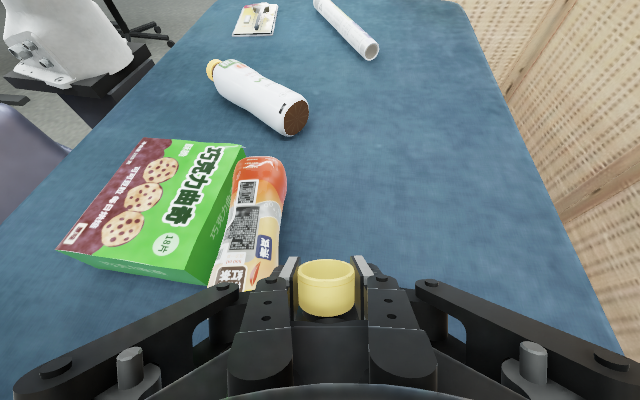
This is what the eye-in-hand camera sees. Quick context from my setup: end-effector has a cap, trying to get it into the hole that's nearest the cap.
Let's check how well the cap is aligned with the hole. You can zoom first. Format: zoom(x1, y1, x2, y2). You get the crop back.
zoom(280, 250, 400, 370)
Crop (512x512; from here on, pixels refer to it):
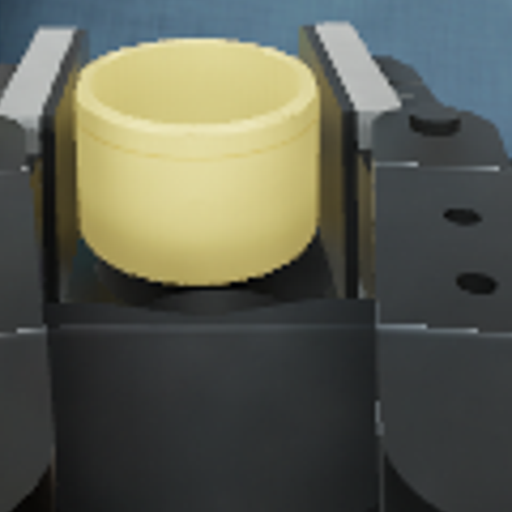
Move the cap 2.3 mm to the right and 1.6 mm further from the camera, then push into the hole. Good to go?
Not yet. Swing the cap's back end 6° further from the camera, pivoting on its leading end. Then make that move, and slide it straight in.
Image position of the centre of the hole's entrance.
[217, 259]
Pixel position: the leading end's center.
[197, 222]
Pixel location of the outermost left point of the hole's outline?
[96, 261]
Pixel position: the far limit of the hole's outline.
[215, 211]
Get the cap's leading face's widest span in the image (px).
238
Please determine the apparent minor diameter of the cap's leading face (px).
123
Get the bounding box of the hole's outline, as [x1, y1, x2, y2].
[95, 211, 340, 320]
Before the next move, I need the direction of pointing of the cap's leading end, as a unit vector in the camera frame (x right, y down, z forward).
[0.02, 0.99, 0.10]
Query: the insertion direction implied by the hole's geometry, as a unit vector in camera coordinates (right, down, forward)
[0.02, 1.00, -0.01]
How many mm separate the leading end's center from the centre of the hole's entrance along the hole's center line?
5.6 mm
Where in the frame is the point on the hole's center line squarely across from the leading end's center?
[216, 216]
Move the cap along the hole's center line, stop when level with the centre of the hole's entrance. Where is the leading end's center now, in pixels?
[199, 265]
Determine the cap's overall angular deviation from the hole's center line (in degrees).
6
